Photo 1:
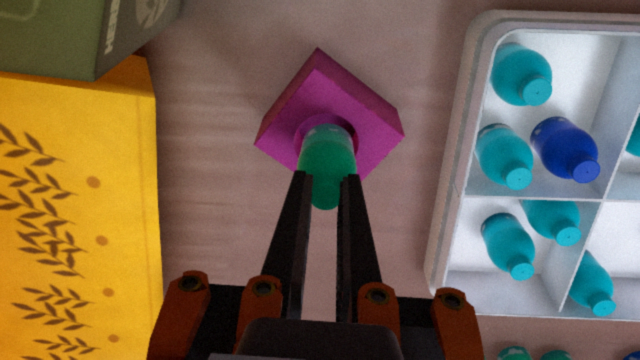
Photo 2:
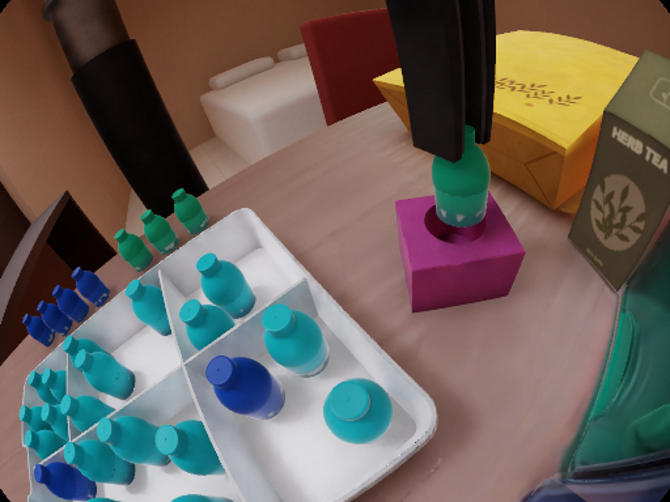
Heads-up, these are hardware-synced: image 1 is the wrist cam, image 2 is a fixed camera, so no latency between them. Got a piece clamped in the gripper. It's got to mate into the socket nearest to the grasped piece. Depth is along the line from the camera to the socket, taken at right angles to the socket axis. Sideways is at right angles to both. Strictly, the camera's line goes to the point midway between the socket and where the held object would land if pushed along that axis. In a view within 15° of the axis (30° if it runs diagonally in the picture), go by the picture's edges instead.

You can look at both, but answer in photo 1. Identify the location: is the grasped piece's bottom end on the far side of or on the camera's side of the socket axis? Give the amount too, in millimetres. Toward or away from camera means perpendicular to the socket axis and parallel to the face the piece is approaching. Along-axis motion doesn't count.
Camera's side, 3 mm
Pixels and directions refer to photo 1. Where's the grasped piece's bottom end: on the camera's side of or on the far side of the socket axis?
Camera's side
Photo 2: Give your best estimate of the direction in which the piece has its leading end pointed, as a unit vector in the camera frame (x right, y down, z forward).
[0.26, 0.71, 0.66]
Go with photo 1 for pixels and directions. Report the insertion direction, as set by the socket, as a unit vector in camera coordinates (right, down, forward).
[0.03, -0.50, 0.86]
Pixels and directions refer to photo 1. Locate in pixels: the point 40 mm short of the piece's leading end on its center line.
[325, 196]
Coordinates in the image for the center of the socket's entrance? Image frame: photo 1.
[326, 143]
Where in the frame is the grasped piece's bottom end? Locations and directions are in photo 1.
[327, 145]
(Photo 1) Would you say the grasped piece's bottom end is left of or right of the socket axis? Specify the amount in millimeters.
Right, 1 mm
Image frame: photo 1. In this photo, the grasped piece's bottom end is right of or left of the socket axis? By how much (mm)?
Right, 1 mm
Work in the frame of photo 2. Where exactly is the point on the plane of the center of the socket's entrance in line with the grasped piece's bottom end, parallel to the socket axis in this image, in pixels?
[459, 224]
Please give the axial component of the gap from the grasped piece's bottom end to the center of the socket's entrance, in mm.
8 mm
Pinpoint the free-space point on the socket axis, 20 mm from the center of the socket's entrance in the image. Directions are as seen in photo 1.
[325, 163]
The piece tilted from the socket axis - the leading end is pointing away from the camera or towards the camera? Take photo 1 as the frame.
Towards
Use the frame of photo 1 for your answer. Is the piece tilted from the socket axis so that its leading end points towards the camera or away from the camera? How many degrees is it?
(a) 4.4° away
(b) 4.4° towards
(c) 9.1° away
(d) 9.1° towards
b
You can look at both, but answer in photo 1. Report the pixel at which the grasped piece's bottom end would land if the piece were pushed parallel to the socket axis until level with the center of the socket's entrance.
[327, 138]
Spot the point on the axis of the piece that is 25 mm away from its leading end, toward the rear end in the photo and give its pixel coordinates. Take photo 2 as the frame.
[460, 164]
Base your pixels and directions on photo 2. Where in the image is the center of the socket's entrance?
[455, 220]
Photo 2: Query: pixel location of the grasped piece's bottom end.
[460, 211]
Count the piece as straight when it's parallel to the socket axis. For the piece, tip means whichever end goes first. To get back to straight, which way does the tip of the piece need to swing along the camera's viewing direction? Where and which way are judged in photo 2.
Away from the camera
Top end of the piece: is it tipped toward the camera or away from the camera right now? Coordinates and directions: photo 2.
away
